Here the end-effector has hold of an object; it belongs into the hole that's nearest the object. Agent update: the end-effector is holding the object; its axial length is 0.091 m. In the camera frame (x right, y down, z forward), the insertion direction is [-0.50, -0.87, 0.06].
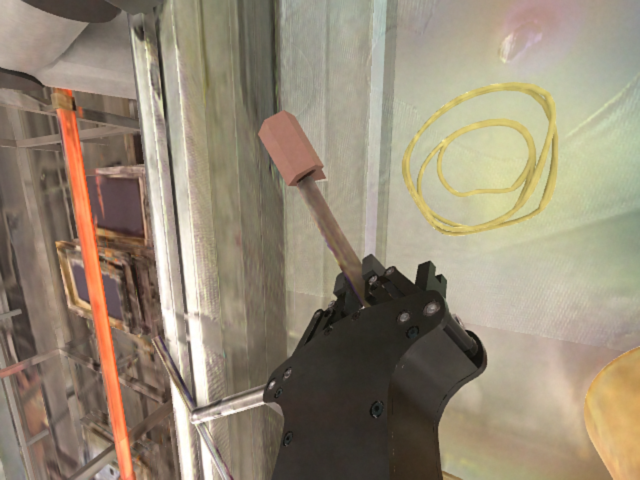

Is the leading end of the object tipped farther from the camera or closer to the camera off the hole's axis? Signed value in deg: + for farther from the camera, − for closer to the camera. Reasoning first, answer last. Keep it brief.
If it were straight, the object would be seen about 74° from end-on
It's seen about 65° from end-on
Its rear end leans 74 - 65 = 9° closer to the camera, so its leading end points farther from the camera
So: 9
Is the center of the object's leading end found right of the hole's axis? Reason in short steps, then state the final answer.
Leading end at [303, 180], hole at [306, 176]
Gap along the axis ≈ 0.6 mm
Pushed straight in, it lands at [303, 180]
Its miss has a component of 4.6 px left
Scale that way ≈ 1.56 px/mm
Offset = 4.6 / 1.56 = 2.9 mm
So: No
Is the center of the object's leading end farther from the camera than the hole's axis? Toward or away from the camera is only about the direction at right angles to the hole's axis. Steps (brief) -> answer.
Leading end at [303, 180], hole at [306, 176]
Gap along the axis ≈ 0.6 mm
Pushed straight in, it lands at [303, 180]
Its miss has a component of 1.9 px farther from the camera
Scale that way ≈ 0.45 px/mm
Offset = 1.9 / 0.45 = 4.2 mm
So: Yes
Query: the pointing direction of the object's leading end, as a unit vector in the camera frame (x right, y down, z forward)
[-0.48, -0.85, 0.22]
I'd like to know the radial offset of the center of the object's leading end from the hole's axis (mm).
5.1 mm
